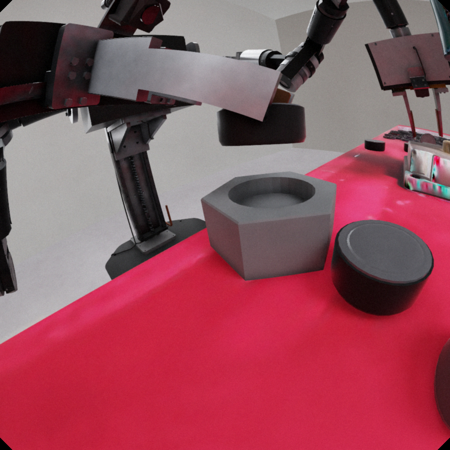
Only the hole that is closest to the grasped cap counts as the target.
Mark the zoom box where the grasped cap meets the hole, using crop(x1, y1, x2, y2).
crop(180, 90, 340, 250)
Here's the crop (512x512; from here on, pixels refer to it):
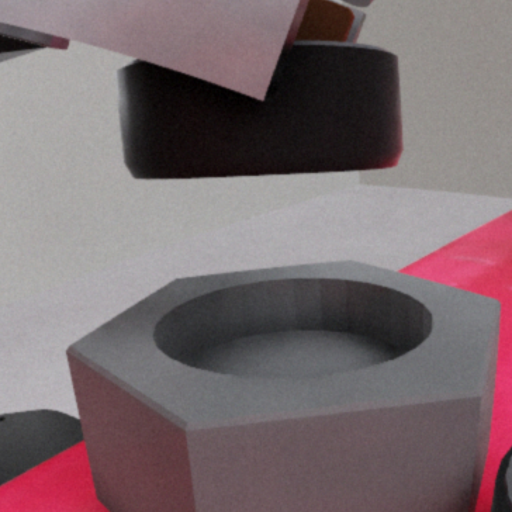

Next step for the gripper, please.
Swing the grasped cap's rear end 4 degrees toward the camera, pivoting on its lower end. Move the grasped cap 1.9 mm right and 5.3 mm toward the camera. Then slide it straight in.

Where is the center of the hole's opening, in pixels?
(292, 318)

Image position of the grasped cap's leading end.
(264, 167)

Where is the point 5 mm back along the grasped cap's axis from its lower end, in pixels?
(261, 128)

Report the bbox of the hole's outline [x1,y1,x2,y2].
[154, 278, 434, 377]

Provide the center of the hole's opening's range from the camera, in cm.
8.7 cm

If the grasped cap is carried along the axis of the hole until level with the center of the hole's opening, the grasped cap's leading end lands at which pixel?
(276, 305)
